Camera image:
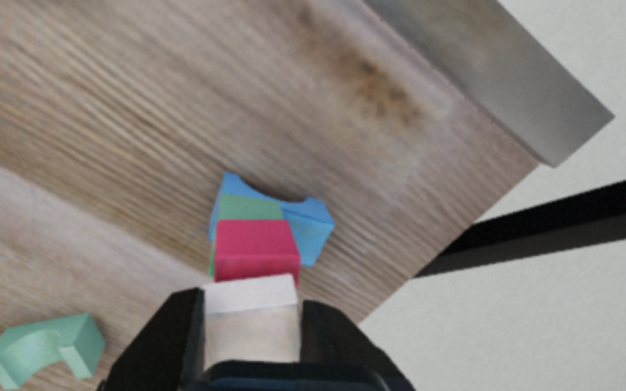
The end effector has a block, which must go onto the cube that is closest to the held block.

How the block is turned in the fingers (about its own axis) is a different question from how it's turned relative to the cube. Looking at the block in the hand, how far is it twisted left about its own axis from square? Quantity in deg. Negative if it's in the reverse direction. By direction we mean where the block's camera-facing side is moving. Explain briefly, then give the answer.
Across its leading end, its midline runs from (209, 314) to (295, 305)
Square in the fingers, that would run from (208, 308) to (295, 311)
So it's rolled about 12° left
Answer: 12

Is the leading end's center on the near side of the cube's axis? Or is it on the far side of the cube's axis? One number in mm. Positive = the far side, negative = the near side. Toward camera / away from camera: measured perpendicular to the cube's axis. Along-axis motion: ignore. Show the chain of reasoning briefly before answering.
Leading end at (252, 310), cube at (255, 292)
Gap along the axis ≈ 3.7 mm
Pushed straight on, it lands at (251, 303)
Its miss has a component of 9.9 px to the far side
Scale that way ≈ 2.19 px/mm
Offset = 9.9 / 2.19 = 4.5 mm
Answer: 4.5

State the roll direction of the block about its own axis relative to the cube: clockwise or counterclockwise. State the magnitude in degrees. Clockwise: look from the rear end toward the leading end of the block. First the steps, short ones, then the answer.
Across its leading end, its midline runs from (209, 314) to (295, 305)
Matched to the cube, that would run from (208, 309) to (295, 311)
So it's rolled about 10° counterclockwise
Answer: counterclockwise, 10°

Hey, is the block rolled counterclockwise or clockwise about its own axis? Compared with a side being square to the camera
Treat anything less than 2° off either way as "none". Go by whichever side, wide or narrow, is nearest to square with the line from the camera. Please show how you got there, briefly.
Across its leading end, its midline runs from (209, 314) to (295, 305)
Square to the camera, that would run from (209, 311) to (295, 308)
So it's rolled about 6° counterclockwise
Answer: counterclockwise

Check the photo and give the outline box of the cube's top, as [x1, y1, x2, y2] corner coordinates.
[213, 256, 302, 325]

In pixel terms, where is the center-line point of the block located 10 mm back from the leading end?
(253, 331)

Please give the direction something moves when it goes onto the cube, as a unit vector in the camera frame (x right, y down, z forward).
[-0.01, -0.46, 0.89]

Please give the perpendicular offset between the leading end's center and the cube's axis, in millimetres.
4.8 mm
